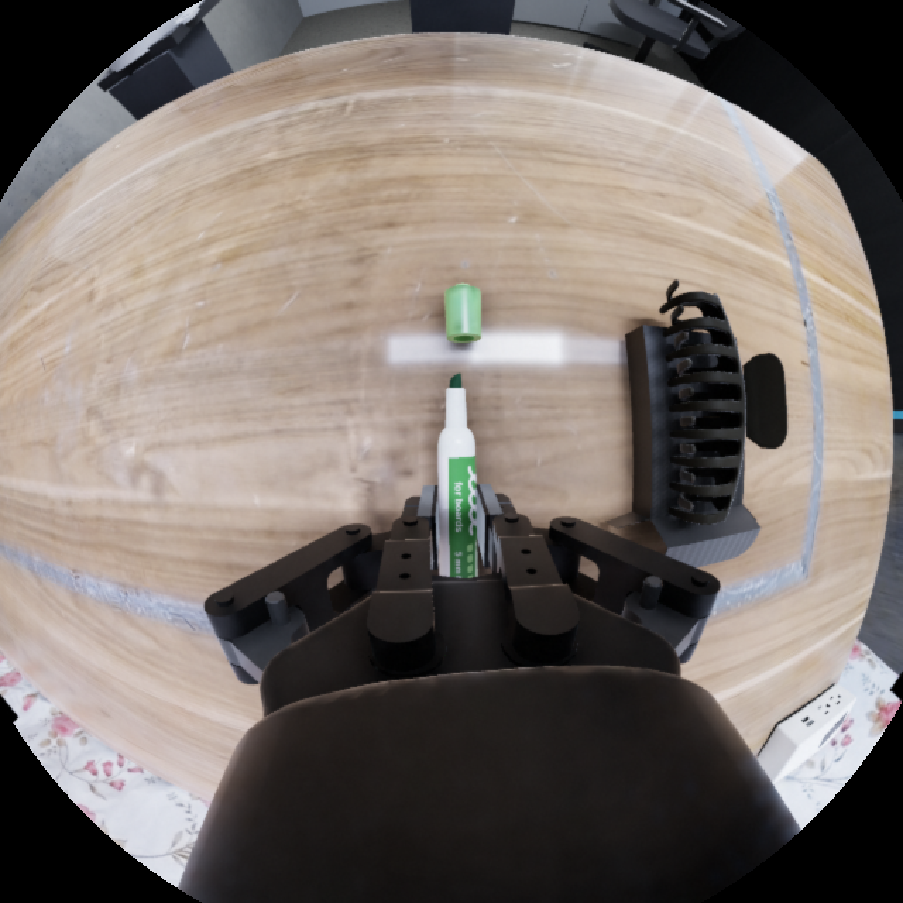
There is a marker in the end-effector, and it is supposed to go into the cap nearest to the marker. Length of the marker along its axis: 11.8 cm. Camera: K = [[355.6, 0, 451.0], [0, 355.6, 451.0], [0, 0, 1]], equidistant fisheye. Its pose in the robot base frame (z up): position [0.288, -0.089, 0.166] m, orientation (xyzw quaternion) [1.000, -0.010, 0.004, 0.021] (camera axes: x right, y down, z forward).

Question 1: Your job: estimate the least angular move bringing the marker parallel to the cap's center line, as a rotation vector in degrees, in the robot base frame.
[-3, 0, 0]
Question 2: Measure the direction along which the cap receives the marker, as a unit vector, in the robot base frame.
[0.00, 1.00, -0.01]
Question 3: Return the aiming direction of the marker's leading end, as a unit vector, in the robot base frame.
[0.00, 1.00, 0.05]
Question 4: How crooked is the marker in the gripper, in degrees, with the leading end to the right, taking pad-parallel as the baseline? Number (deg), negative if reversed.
0
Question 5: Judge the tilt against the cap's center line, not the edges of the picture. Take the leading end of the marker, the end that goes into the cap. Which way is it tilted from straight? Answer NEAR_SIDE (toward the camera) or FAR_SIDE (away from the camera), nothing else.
NEAR_SIDE
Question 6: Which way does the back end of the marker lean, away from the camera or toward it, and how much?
Away from the camera, 3 degrees.
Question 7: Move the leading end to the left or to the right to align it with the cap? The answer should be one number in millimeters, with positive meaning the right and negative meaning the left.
3.4
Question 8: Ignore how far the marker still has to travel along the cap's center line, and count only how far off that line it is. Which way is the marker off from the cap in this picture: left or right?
left
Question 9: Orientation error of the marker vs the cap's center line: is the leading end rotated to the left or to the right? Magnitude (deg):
0°
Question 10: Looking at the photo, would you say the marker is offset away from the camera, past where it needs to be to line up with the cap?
No
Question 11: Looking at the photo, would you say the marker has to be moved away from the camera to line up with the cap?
Yes
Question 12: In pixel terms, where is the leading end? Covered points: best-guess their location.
(457, 373)
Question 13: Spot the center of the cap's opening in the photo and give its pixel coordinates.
(464, 338)
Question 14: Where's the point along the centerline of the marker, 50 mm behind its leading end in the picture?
(459, 489)
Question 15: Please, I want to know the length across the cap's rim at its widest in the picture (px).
21 px
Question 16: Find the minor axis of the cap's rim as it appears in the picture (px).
6 px
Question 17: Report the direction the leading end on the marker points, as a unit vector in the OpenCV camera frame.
[-0.02, -1.00, -0.10]
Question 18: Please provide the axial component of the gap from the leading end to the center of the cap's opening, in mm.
17.4 mm
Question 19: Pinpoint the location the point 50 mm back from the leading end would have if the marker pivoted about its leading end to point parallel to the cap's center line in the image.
(459, 490)
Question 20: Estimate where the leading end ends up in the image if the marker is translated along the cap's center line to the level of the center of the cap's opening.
(456, 334)
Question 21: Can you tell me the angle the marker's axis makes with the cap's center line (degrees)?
3°
